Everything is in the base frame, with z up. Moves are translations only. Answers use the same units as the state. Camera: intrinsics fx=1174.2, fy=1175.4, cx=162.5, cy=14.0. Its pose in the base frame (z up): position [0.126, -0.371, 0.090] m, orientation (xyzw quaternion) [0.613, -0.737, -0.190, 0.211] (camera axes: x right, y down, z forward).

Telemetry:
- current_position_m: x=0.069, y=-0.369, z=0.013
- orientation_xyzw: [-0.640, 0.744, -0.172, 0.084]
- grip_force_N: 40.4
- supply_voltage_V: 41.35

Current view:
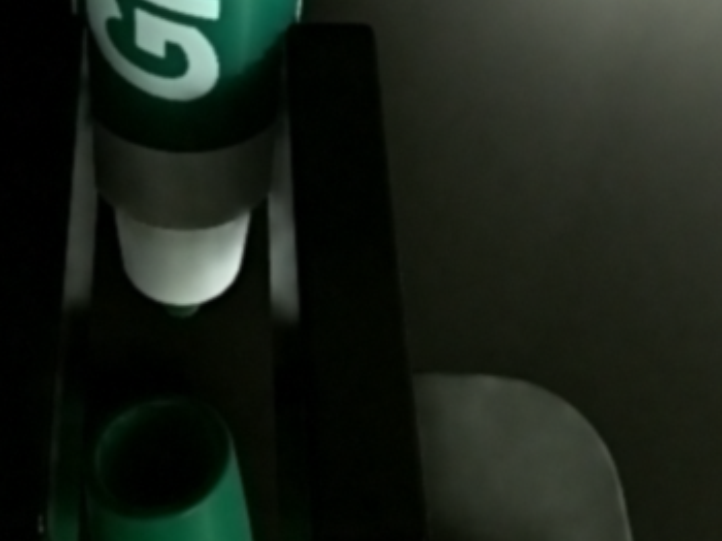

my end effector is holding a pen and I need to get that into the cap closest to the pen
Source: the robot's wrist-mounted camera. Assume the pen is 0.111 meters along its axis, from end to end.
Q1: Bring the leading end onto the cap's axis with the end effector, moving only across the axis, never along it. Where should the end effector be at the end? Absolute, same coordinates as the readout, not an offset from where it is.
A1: x=0.069, y=-0.363, z=0.014
